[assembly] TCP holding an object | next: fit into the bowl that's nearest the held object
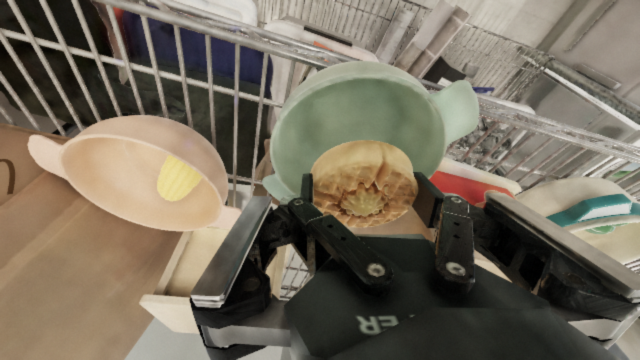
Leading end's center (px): (359, 177)
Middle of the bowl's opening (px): (355, 160)
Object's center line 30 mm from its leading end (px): (364, 210)
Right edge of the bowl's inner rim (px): (442, 148)
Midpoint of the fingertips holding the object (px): (358, 180)
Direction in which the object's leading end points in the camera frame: [0.02, -0.74, 0.68]
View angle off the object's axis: 47°
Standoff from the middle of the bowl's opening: 1.9 mm
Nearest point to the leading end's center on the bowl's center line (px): (355, 162)
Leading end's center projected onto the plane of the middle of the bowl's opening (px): (359, 175)
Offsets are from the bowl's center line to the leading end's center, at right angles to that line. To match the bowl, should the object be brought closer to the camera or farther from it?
Closer
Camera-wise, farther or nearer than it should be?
Farther
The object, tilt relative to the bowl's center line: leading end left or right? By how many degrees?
0°
